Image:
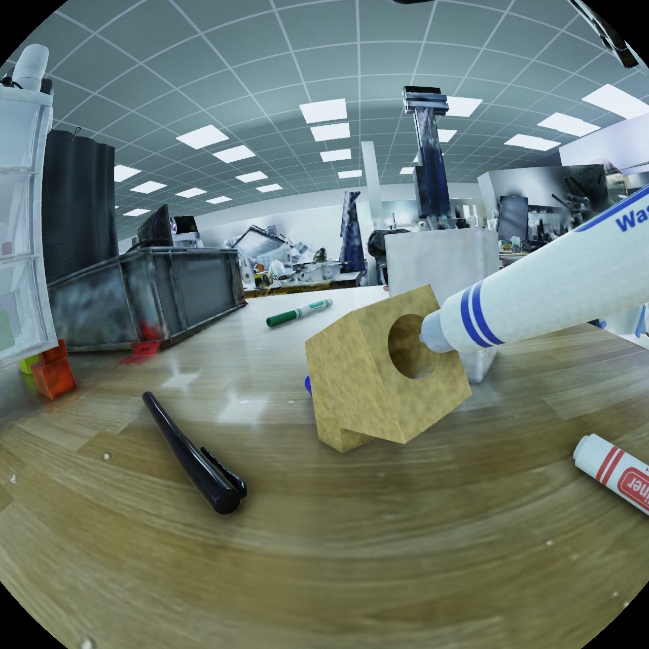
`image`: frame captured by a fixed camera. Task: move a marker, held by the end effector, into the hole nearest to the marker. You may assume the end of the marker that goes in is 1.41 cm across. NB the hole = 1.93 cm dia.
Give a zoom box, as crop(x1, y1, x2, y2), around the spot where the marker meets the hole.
crop(360, 220, 600, 460)
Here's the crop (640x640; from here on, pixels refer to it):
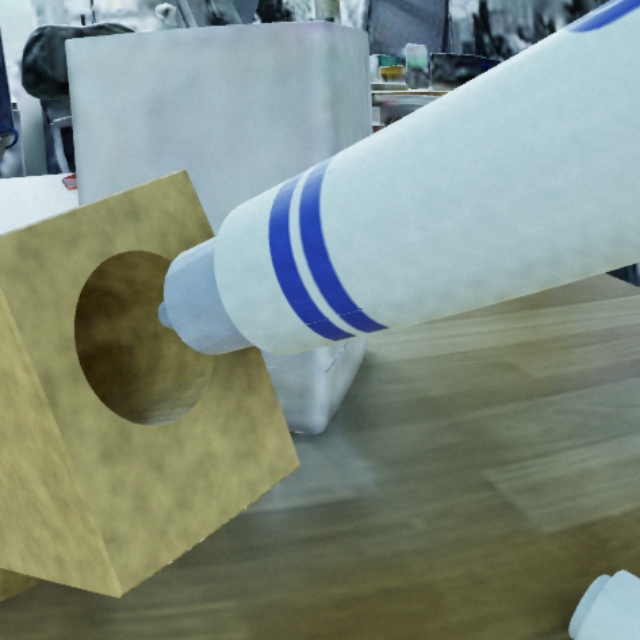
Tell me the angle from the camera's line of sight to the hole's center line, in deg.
38 degrees
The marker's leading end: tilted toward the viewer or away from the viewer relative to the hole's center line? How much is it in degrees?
away, 3 degrees
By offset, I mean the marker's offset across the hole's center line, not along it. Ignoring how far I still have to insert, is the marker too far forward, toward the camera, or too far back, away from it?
It's too far back.
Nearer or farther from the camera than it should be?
farther
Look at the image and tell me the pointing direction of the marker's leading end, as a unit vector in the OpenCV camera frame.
[-0.26, 0.24, 0.94]
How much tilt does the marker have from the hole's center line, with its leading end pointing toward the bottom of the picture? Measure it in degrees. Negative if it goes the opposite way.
1
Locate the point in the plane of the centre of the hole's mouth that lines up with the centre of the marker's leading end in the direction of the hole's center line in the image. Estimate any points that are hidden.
(152, 319)
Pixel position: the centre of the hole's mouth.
(149, 336)
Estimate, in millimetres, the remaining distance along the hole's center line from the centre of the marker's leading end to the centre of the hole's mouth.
2.1 mm
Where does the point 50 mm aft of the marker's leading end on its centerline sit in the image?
(595, 145)
